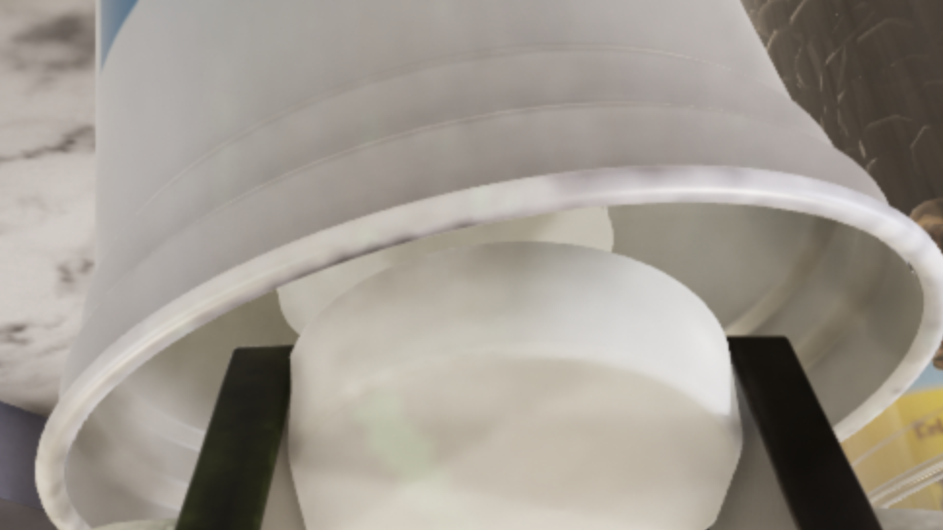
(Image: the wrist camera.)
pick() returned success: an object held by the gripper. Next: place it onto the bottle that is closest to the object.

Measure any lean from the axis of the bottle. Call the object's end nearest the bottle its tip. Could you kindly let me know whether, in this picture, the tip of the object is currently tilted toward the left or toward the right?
The tip is tilted toward the right.
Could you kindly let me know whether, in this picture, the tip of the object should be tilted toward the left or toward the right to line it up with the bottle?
The tip should be tilted toward the left.
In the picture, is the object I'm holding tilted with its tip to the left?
No
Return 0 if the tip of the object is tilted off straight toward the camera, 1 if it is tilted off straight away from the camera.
1
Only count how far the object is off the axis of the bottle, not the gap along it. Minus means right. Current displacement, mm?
-3.6 mm
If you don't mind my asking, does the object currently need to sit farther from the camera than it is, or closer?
farther
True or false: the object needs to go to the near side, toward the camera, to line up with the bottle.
False
